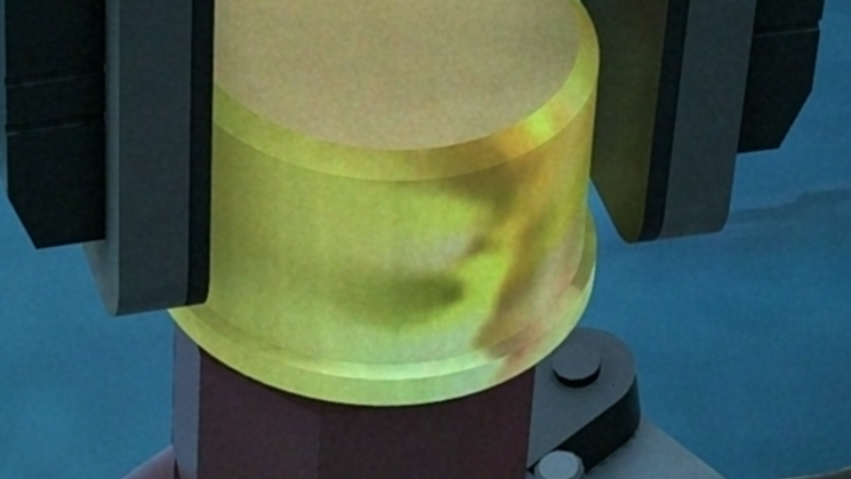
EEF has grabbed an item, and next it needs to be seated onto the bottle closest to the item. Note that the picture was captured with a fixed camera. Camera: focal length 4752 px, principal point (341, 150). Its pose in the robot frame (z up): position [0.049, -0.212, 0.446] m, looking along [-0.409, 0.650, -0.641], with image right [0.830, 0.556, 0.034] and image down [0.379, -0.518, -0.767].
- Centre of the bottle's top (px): (358, 291)
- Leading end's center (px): (371, 261)
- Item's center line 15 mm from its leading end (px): (382, 105)
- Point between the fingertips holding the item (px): (387, 136)
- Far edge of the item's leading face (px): (378, 118)
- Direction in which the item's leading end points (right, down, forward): [-0.05, 0.76, 0.64]
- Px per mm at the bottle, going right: 13.3
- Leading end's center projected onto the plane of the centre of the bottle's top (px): (369, 304)
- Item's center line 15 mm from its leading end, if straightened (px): (379, 105)
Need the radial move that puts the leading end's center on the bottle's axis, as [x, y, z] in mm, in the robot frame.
[-1.5, 0.7, 0.0]
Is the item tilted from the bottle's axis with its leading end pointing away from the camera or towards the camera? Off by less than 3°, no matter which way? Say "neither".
neither
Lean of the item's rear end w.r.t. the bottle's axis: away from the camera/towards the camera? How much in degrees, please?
0°
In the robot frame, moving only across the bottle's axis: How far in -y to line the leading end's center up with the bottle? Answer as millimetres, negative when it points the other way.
-0.7
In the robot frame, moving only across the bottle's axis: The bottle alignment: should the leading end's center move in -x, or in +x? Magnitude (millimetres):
1.5 mm -x
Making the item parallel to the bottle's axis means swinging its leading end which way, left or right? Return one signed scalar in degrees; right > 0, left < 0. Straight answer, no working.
1
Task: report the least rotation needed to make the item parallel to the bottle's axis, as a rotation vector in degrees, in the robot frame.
[0, -1, 0]
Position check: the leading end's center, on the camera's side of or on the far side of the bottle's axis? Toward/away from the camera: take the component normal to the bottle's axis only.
Camera's side
